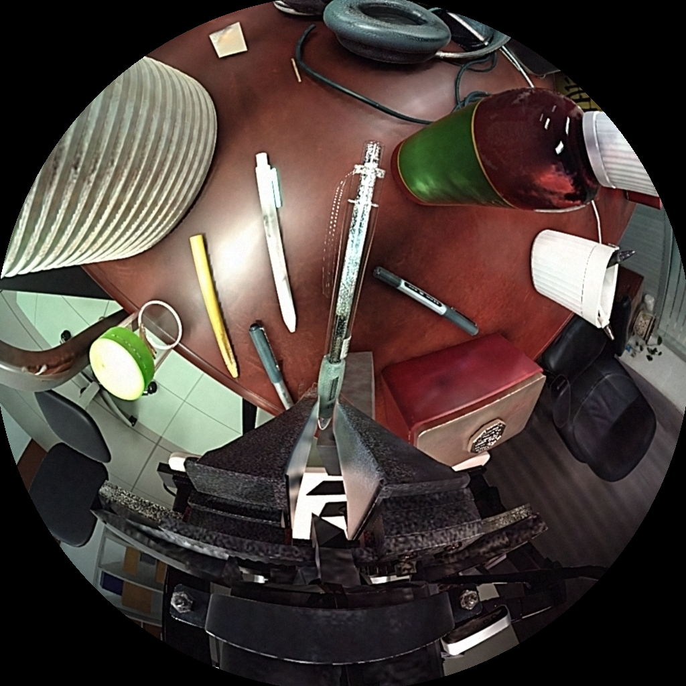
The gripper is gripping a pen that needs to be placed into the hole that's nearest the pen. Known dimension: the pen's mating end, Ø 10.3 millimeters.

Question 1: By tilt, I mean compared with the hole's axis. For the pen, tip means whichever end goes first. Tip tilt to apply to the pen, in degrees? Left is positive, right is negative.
-14°
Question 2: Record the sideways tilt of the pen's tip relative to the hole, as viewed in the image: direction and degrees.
Left, 14°
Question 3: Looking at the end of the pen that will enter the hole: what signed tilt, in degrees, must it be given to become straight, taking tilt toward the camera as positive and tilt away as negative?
11°
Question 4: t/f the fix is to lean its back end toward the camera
false
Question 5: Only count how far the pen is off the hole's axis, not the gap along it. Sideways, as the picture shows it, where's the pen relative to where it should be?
Too far left
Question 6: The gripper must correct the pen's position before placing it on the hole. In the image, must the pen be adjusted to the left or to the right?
To the right
